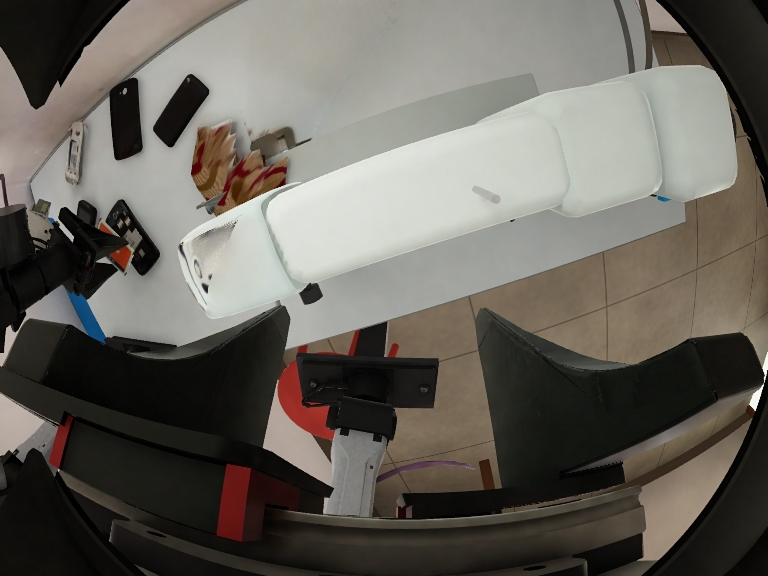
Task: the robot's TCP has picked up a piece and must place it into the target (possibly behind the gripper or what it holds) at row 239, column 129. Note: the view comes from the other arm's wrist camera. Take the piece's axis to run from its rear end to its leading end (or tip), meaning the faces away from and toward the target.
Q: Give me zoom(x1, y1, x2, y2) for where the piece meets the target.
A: zoom(80, 170, 210, 300)
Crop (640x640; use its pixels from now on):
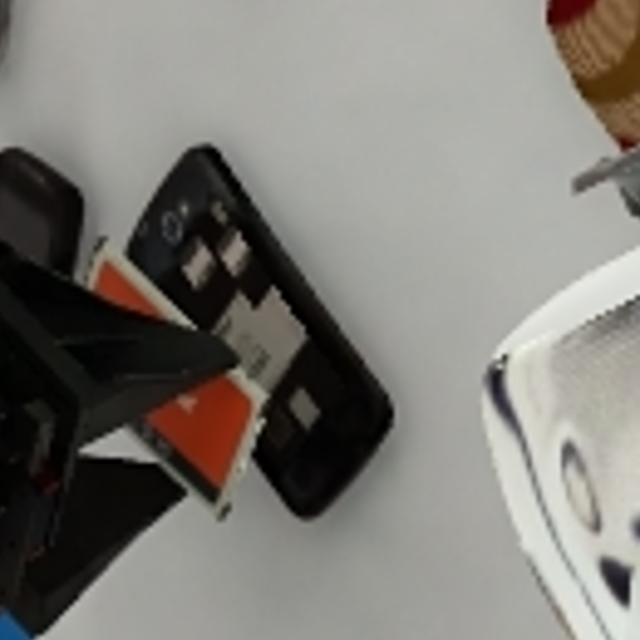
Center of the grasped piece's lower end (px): (163, 378)
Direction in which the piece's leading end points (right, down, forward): [0.00, -0.44, 0.90]
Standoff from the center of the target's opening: 45 mm
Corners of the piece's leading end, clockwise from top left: (105, 235), (273, 397), (226, 517), (65, 360)
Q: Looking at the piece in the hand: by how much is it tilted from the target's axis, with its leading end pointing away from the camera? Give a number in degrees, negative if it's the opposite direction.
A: 2
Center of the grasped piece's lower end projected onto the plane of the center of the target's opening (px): (249, 339)
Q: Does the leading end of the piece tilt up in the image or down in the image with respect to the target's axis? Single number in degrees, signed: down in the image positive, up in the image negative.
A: -4
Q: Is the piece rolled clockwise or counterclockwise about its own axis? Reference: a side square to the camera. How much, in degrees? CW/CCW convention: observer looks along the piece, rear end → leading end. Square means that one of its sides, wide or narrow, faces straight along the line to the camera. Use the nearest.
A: Counterclockwise, 31 deg
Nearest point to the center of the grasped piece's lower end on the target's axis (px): (154, 378)
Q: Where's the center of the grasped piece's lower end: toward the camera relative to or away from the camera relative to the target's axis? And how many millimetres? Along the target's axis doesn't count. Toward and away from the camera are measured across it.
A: Unclear from this view: probably between 8 mm toward and 4 mm away. A closer look or another angle would help.
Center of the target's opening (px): (241, 339)
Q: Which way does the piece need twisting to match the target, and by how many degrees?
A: Clockwise, 11°
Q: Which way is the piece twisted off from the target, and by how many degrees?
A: Counterclockwise, 11°
